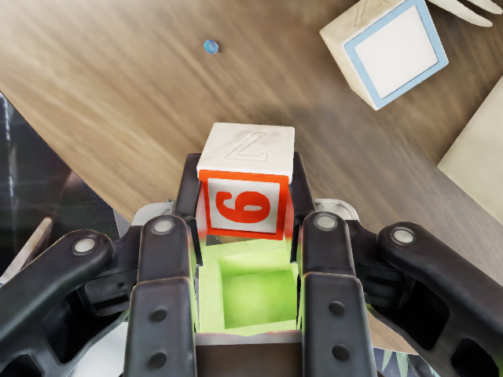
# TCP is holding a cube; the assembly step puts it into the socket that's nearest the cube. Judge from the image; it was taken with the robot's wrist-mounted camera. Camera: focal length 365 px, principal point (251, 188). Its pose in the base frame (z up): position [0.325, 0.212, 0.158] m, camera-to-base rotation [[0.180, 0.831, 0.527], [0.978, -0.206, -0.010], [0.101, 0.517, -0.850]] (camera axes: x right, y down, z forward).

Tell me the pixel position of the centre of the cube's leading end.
(248, 210)
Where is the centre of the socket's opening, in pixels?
(259, 285)
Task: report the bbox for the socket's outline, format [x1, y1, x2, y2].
[217, 247, 309, 329]
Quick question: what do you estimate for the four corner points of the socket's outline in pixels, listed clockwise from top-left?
(217, 257), (292, 247), (309, 317), (221, 329)
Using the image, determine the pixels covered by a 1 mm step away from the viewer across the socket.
2.3
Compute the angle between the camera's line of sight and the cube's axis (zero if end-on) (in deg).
47
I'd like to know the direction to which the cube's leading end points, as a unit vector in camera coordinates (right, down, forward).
[0.00, 0.78, 0.63]
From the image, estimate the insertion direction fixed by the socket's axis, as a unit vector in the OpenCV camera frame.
[0.06, 0.73, 0.68]
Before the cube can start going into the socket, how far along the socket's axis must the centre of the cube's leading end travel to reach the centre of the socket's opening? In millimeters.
18.7 mm
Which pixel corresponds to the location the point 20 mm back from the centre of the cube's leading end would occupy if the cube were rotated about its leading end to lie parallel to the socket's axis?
(244, 172)
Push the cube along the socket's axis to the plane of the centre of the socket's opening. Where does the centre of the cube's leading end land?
(251, 240)
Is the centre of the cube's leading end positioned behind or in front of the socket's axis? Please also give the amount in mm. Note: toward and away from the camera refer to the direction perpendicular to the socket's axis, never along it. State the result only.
21.7 mm behind
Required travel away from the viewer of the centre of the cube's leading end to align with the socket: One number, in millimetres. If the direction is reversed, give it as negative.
-21.7
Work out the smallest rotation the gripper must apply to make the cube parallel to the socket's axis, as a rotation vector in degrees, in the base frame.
[1, 3, 4]
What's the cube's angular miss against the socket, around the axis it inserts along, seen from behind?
13 degrees clockwise
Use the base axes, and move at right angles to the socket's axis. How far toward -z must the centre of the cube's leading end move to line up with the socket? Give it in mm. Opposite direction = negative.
-21.3
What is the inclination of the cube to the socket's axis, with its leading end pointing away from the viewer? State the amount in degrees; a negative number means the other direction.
-4
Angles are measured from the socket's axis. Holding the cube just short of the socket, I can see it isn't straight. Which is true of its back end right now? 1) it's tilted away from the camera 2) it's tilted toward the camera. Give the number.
1
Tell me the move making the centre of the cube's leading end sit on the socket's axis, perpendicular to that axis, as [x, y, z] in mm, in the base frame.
[4.4, 0.3, 21.3]
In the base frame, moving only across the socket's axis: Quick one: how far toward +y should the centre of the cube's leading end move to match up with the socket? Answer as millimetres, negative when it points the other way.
0.3
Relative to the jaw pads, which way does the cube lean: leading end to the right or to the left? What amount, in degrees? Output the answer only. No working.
0 deg
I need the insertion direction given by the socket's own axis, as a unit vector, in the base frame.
[0.98, -0.10, -0.20]
